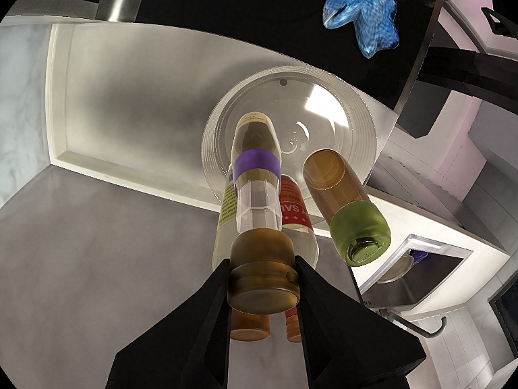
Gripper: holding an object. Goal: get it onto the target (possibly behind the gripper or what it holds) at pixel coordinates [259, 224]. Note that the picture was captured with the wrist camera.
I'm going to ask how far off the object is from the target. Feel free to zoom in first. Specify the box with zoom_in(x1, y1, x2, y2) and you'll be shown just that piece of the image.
zoom_in(190, 160, 360, 330)
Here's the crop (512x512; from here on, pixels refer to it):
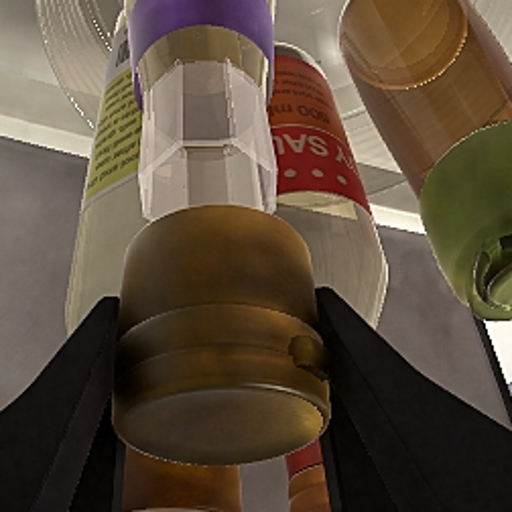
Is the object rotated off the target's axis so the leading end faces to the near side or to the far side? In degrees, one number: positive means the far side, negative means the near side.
-4
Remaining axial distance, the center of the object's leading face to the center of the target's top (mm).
14.9 mm
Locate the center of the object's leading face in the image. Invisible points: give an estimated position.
x=216, y=265
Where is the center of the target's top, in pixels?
x=208, y=194
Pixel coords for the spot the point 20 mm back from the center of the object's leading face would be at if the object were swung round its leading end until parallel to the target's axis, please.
x=221, y=355
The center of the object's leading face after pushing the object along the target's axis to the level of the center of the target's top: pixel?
x=213, y=209
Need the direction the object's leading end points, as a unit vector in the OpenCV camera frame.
[-0.01, -0.61, 0.79]
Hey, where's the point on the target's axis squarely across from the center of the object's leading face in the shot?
x=211, y=249
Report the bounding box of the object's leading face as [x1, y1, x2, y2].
[124, 201, 309, 316]
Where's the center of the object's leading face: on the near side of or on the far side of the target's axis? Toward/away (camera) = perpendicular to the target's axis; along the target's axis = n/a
far side
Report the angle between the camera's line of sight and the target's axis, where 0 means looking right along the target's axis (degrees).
42
